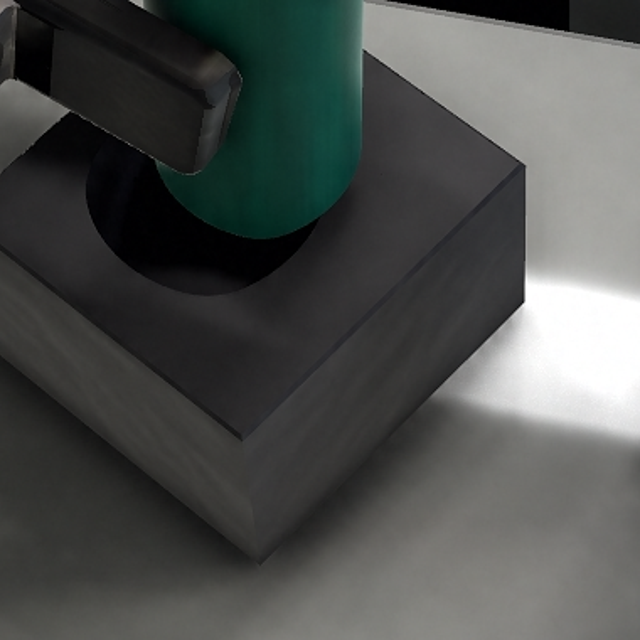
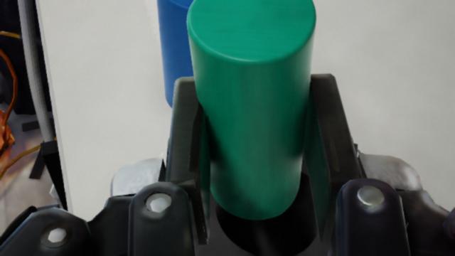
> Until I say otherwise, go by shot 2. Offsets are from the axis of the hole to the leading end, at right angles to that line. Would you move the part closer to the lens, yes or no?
Yes
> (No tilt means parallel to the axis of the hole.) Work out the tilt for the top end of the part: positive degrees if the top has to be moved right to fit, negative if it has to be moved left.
+4.6°
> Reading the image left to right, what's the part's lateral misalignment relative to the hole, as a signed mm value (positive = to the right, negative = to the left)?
-6 mm
